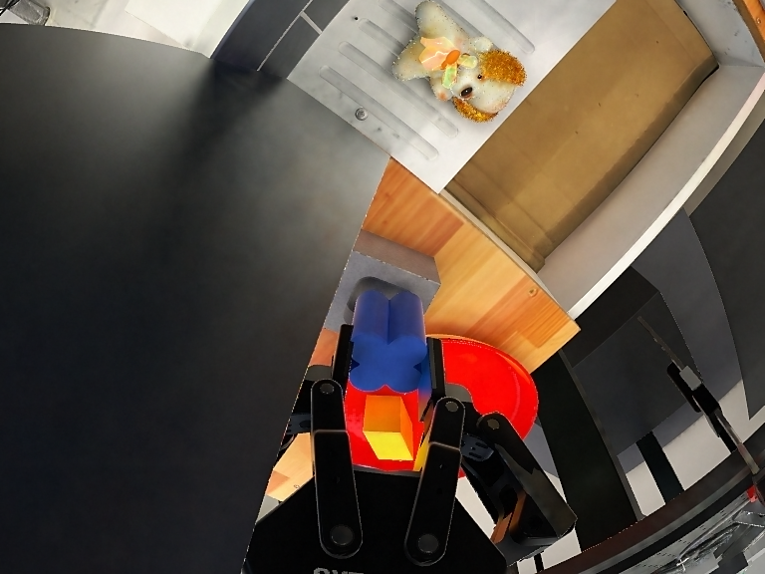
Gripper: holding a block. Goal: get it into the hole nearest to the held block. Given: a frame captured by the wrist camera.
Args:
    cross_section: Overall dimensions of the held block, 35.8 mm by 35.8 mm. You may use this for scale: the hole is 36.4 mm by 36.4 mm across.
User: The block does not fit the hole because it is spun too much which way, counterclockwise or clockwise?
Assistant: counterclockwise
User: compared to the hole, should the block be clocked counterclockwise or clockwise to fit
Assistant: clockwise
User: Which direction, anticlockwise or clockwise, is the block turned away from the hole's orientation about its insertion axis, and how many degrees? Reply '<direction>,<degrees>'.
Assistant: anticlockwise,21
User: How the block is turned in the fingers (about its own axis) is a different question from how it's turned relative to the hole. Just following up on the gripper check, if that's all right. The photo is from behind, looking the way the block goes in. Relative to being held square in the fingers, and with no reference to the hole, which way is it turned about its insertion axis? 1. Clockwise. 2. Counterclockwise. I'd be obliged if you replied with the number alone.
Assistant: 2
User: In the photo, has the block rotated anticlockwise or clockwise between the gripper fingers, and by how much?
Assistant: It has rotated 8° anticlockwise between the fingers.
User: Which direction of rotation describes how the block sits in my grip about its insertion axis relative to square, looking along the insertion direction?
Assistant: Counterclockwise
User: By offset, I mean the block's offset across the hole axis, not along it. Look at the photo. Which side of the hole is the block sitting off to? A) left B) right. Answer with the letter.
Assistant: B
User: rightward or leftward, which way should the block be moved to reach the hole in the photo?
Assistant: leftward
